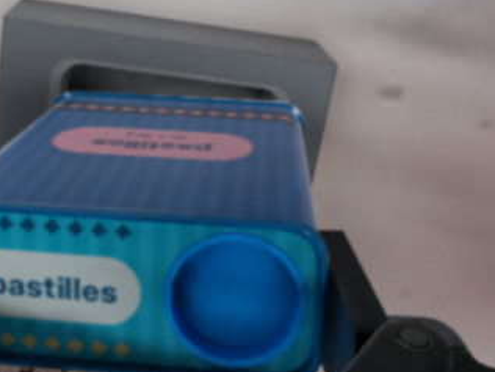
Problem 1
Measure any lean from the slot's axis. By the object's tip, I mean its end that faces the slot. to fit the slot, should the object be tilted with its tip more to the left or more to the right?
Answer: left
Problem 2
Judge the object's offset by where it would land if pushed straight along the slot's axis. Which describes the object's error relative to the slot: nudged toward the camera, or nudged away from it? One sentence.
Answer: It's nudged toward the camera.
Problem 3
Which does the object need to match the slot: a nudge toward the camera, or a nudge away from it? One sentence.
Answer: It needs a nudge away from the camera.
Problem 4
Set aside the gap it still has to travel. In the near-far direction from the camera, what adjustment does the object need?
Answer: Move it farther from the camera.
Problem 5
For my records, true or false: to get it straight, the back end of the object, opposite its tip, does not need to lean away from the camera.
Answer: False
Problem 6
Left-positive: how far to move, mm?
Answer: 2.2 mm
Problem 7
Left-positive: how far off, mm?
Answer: -2.2 mm
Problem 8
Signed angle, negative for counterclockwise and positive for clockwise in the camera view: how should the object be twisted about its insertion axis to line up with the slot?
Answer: 8°
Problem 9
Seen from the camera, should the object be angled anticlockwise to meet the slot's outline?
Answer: No
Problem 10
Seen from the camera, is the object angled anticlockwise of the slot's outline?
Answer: Yes
